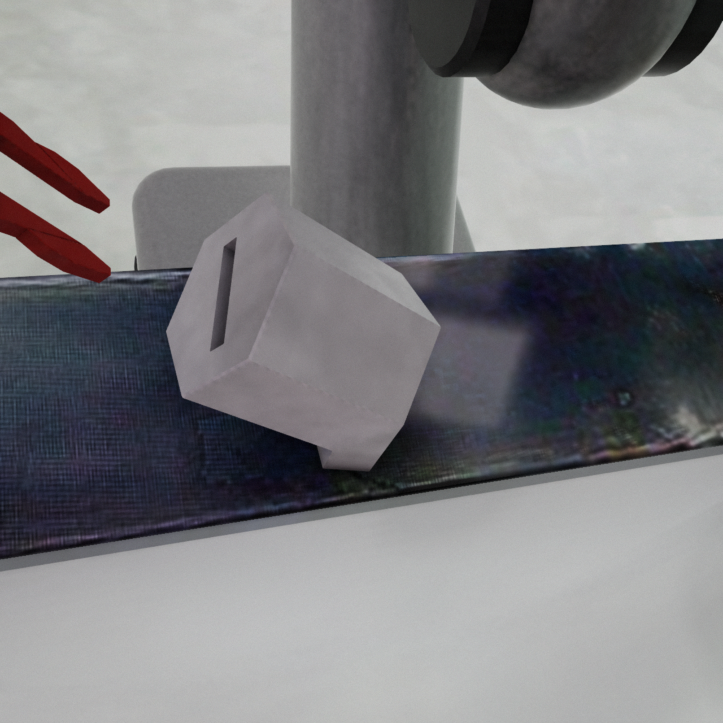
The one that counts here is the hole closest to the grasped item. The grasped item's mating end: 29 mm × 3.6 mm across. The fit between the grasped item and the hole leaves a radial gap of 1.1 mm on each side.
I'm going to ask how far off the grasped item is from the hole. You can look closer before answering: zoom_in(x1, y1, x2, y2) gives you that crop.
zoom_in(0, 80, 350, 430)
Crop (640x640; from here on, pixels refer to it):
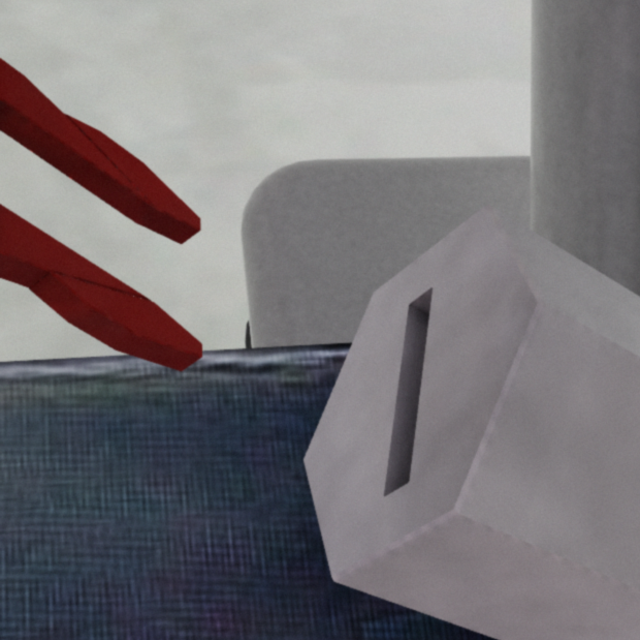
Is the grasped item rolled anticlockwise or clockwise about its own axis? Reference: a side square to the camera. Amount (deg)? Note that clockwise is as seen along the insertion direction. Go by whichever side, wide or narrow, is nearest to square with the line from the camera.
36 degrees clockwise
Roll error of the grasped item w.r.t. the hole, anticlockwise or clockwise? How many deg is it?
15 degrees anticlockwise
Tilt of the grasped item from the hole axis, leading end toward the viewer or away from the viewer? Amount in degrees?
12 degrees away
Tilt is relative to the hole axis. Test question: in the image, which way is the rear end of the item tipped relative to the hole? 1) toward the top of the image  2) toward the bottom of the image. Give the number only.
1
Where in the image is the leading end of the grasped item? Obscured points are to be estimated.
(192, 292)
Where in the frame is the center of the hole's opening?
(409, 388)
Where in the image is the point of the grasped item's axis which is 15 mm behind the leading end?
(84, 221)
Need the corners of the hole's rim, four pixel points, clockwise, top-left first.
(408, 304), (432, 286), (409, 482), (383, 497)
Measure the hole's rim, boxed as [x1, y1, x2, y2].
[383, 286, 432, 497]
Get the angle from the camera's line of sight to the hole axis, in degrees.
64
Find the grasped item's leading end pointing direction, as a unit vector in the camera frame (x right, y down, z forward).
[0.52, 0.40, 0.76]
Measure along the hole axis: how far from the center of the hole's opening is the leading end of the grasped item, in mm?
31.0 mm
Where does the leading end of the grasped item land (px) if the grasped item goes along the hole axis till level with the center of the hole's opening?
(407, 394)
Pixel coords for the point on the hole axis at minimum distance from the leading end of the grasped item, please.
(194, 285)
